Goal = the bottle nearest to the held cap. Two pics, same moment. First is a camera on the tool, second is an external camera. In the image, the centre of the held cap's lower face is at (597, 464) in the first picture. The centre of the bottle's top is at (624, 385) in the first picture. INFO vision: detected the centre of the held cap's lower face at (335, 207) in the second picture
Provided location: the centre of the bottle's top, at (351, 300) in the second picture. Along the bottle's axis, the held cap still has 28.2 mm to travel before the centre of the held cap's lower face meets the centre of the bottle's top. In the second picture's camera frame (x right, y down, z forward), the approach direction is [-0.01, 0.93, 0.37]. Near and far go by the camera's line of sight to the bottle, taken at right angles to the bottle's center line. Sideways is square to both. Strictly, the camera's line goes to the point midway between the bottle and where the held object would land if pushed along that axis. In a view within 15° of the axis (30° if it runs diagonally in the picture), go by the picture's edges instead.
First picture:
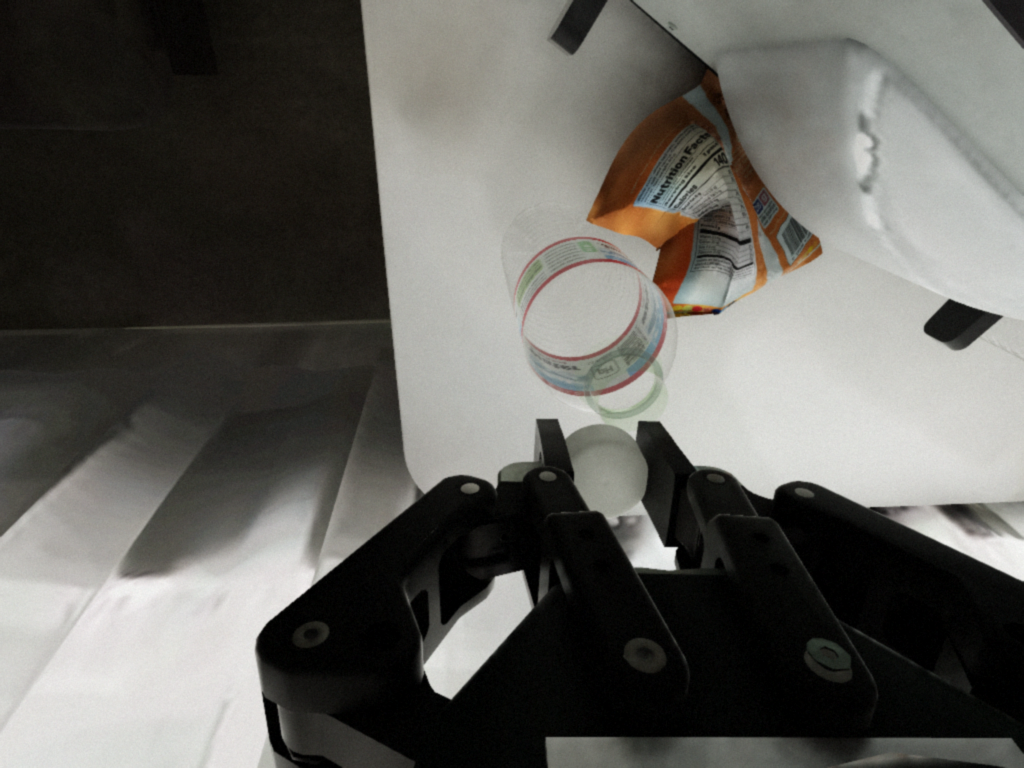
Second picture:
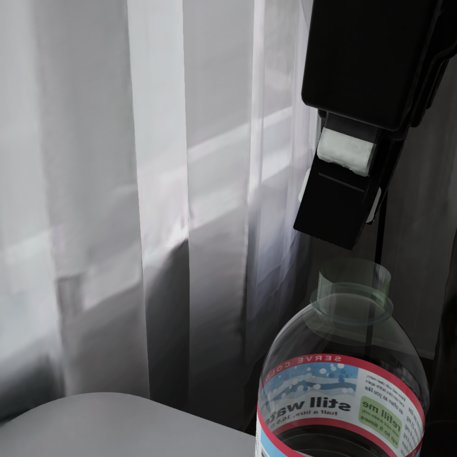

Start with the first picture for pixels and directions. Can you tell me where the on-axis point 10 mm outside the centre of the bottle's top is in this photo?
(632, 400)
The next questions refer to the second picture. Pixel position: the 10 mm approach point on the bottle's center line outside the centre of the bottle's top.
(354, 274)
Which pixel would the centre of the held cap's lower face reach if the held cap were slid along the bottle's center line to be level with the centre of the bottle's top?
(329, 276)
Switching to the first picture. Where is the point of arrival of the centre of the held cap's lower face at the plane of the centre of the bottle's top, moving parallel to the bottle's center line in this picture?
(580, 415)
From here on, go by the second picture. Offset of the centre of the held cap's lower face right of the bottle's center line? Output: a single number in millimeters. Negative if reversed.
-9
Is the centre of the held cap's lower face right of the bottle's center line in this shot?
no
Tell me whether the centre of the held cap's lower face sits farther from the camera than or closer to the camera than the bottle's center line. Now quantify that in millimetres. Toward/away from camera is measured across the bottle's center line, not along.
17 mm farther
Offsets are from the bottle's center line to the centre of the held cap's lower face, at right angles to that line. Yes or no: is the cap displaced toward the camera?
No
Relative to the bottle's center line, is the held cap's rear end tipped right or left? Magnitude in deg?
11° right
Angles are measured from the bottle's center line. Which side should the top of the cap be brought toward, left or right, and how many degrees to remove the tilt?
Left, 11°
